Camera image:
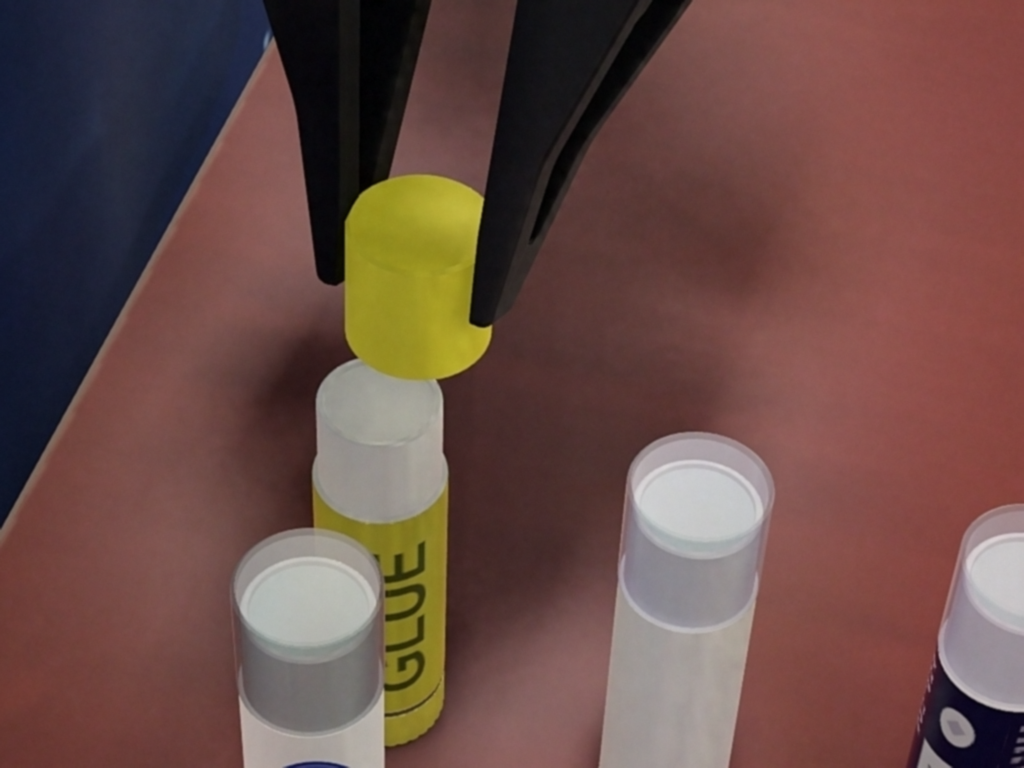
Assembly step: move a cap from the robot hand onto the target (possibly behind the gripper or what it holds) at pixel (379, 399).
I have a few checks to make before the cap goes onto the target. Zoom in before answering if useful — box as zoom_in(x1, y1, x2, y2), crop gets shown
zoom_in(210, 160, 540, 490)
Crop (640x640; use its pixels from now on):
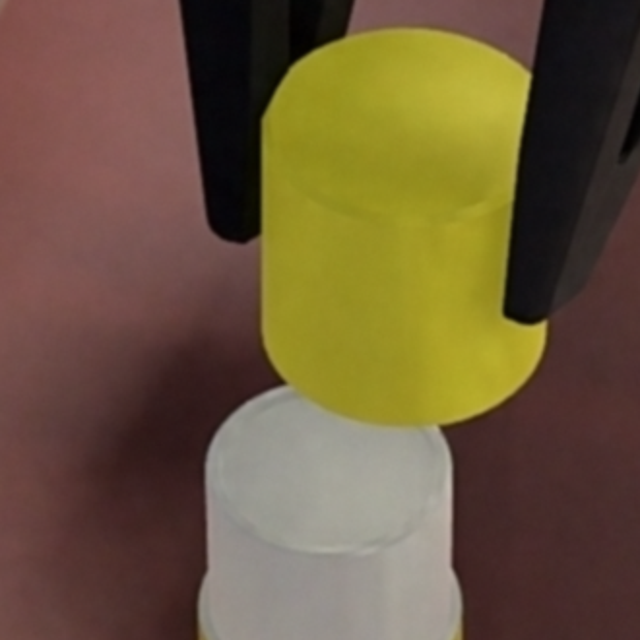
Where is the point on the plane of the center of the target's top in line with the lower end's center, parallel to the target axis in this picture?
[402, 463]
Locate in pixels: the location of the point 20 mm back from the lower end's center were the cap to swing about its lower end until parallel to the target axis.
[405, 164]
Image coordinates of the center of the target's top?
[328, 464]
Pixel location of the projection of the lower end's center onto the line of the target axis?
[328, 329]
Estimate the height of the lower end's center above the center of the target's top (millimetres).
17.5 mm
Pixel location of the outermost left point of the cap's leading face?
[262, 326]
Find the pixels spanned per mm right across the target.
11.0
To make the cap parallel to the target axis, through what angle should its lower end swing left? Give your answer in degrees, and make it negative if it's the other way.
-0.7
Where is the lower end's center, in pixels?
[403, 328]
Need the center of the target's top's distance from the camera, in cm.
44.9 cm
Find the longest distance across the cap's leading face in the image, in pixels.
283 px
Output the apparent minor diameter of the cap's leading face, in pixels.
196 px
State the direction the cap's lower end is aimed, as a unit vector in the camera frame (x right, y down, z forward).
[-0.05, 0.70, 0.71]
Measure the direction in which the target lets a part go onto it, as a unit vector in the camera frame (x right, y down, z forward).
[-0.03, 0.69, 0.72]
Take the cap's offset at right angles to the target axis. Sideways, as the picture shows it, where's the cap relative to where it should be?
Too far right
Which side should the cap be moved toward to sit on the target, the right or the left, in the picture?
left
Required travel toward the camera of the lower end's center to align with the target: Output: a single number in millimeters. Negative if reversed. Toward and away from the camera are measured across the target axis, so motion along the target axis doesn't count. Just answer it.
+0.1
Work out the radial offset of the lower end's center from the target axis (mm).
6.7 mm
